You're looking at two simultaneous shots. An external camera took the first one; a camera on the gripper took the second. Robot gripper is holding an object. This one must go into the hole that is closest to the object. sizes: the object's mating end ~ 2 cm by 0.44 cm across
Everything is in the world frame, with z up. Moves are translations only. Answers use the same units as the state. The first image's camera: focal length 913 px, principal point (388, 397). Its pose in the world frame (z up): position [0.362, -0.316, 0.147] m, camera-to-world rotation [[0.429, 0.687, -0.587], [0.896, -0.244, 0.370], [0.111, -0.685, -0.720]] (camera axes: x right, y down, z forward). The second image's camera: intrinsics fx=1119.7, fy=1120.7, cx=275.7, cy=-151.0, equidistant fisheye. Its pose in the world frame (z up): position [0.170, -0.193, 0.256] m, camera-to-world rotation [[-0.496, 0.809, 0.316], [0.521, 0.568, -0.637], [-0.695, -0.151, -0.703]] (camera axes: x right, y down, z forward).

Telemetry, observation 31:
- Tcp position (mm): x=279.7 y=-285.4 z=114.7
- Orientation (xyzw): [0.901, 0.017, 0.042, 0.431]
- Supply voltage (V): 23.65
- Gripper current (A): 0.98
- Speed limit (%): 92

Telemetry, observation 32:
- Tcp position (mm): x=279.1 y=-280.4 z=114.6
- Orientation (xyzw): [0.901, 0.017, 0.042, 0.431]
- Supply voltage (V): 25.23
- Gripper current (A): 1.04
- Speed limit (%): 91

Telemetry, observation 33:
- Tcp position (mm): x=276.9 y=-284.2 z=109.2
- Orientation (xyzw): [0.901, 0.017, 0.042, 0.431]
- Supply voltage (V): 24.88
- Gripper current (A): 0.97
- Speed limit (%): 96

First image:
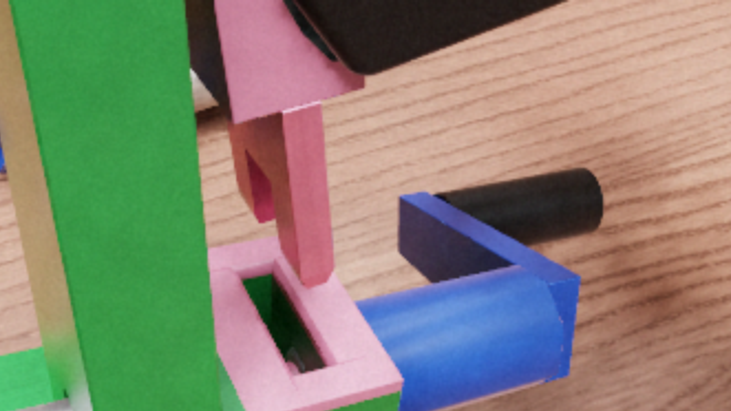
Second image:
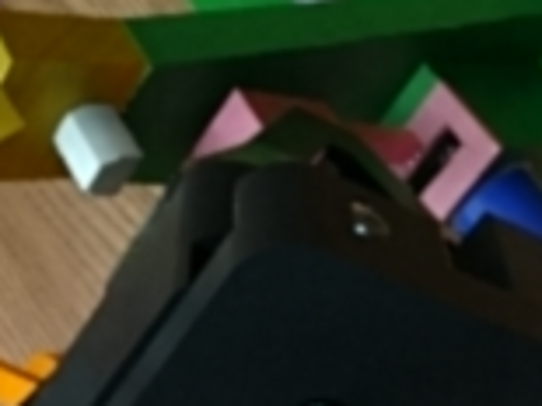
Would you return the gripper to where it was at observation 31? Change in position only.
x=2.8 y=-1.2 z=5.5
